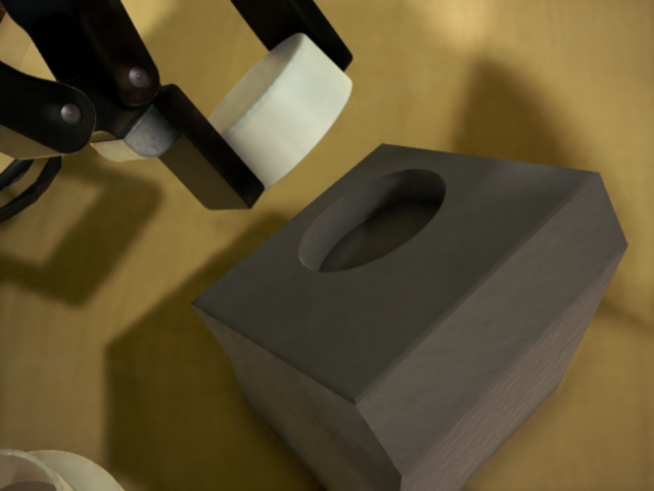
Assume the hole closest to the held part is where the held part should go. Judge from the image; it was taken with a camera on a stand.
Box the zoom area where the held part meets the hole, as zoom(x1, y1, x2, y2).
zoom(110, 0, 480, 370)
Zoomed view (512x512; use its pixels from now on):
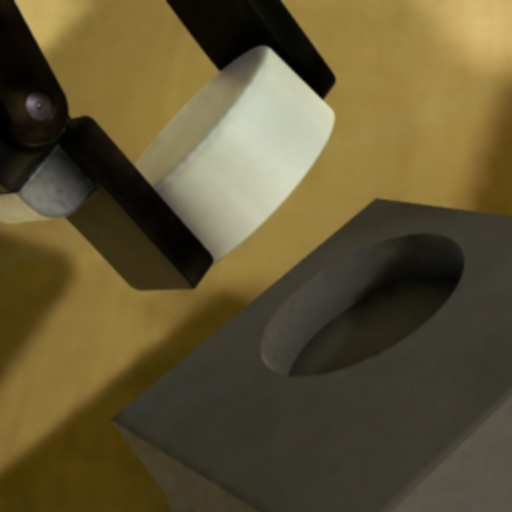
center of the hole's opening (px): (359, 301)
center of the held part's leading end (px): (254, 191)
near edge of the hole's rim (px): (388, 348)
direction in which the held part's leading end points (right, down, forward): [0.70, 0.63, 0.35]
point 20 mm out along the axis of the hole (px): (313, 220)
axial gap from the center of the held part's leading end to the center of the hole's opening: 27.1 mm
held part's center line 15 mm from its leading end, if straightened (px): (217, 127)
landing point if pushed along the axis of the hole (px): (317, 297)
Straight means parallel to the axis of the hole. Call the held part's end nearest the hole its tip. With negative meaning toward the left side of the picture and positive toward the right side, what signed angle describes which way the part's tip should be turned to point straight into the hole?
-16°
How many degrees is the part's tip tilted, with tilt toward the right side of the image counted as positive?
16°
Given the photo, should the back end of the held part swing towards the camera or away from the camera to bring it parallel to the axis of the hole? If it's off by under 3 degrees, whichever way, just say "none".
towards
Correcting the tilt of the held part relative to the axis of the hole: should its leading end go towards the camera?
no
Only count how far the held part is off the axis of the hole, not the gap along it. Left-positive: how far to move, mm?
-7.2 mm
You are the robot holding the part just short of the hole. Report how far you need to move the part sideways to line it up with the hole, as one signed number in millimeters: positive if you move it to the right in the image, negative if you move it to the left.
+7.2 mm
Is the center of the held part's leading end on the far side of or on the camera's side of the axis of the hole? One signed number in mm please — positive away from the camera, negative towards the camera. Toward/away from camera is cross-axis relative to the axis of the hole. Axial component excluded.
11.7
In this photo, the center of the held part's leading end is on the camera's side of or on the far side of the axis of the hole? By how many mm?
far side, 11.7 mm
